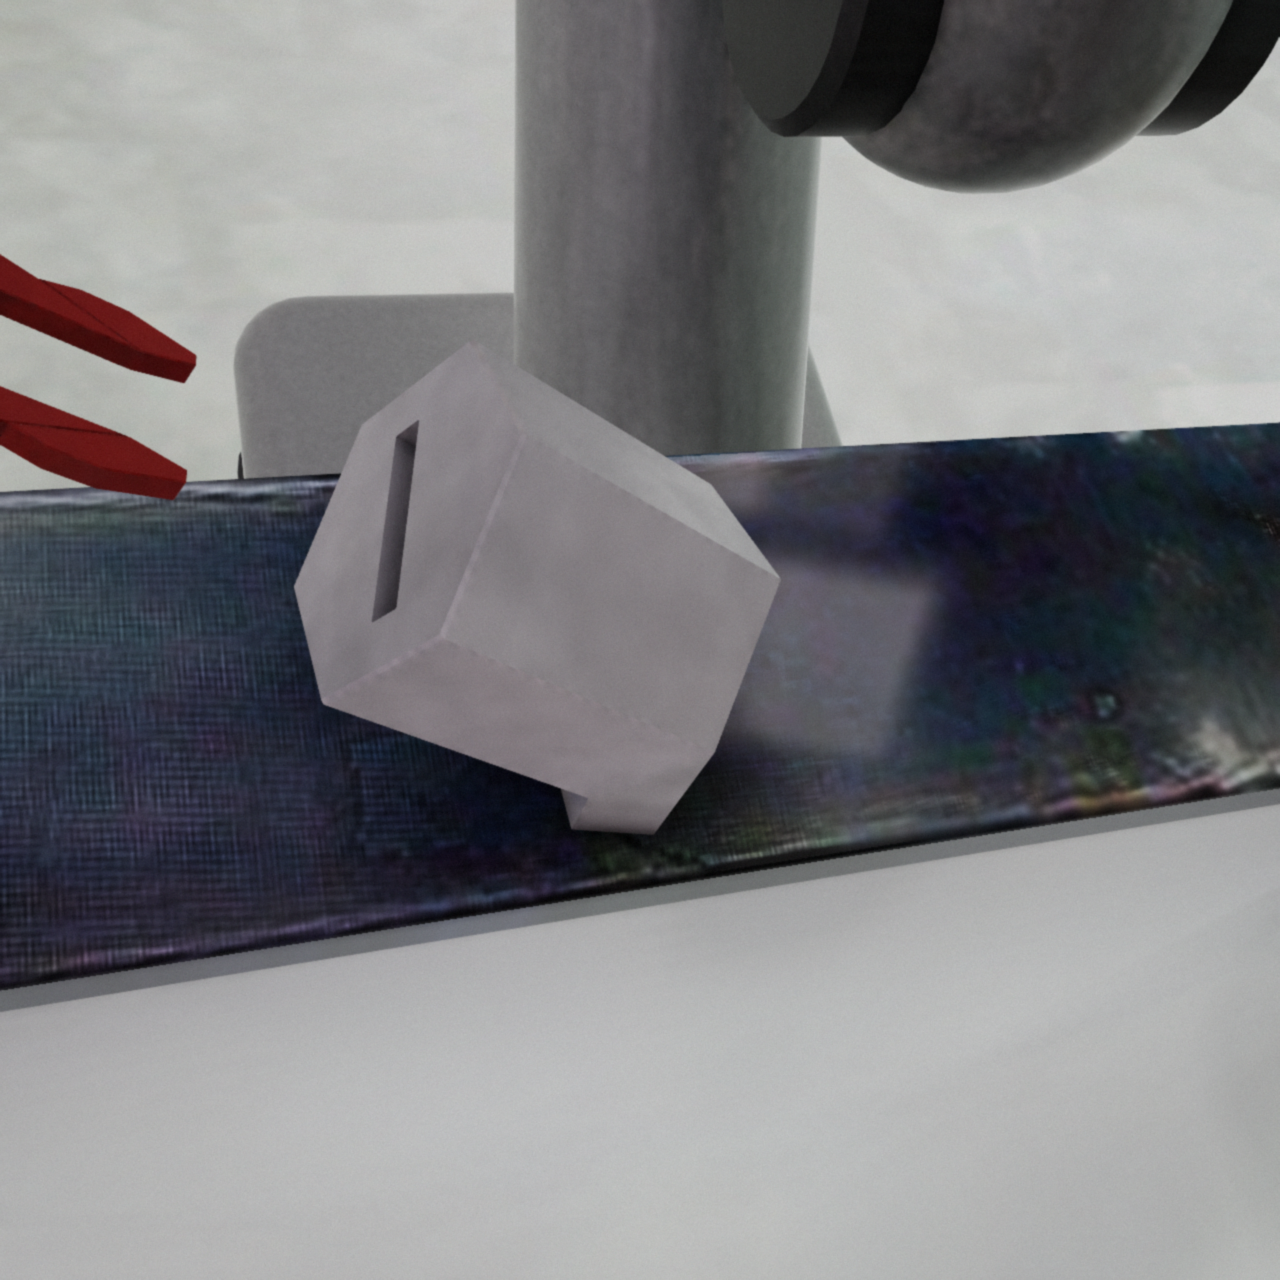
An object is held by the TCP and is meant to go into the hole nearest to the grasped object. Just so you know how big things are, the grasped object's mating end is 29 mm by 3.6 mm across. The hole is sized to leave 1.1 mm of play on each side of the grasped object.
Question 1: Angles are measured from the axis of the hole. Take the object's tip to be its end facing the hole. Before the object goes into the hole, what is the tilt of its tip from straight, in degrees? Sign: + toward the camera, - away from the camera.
+2°

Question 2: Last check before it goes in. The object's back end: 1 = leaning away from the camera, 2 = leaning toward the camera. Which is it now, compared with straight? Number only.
1

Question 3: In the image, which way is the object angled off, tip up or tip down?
Tip up

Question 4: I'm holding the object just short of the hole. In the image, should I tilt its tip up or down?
Down

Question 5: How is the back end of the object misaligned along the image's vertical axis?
Tilted down

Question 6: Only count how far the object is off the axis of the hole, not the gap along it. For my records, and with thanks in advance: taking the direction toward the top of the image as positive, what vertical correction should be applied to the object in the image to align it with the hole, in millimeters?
+0.9 mm

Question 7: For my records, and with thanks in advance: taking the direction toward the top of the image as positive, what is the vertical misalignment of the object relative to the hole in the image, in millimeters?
-0.9 mm
